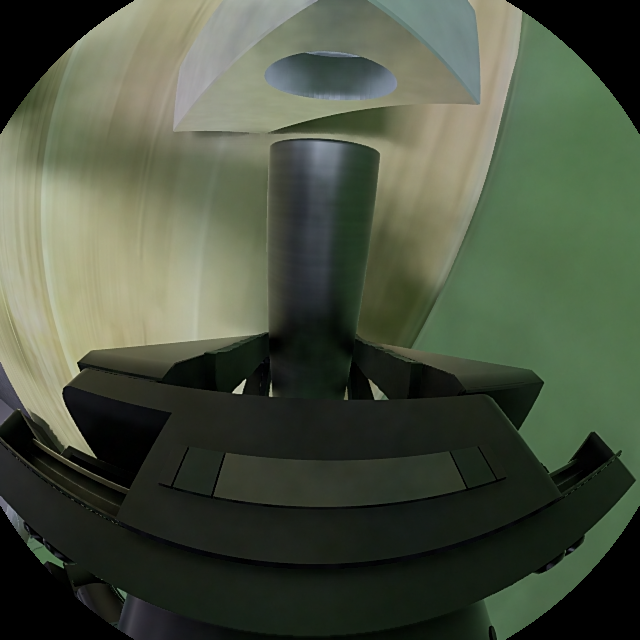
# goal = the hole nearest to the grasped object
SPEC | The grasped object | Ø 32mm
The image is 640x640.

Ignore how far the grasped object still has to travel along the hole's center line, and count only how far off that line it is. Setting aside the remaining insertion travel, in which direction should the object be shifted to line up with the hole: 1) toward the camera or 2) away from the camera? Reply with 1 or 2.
1
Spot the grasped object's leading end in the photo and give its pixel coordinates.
[325, 147]
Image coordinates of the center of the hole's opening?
[330, 80]
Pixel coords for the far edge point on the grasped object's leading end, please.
[324, 154]
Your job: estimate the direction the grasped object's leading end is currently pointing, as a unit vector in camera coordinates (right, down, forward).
[0.07, -0.86, -0.50]
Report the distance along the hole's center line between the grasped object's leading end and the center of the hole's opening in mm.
17.8 mm
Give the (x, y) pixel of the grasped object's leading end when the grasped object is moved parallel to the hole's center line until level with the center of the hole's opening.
[329, 94]
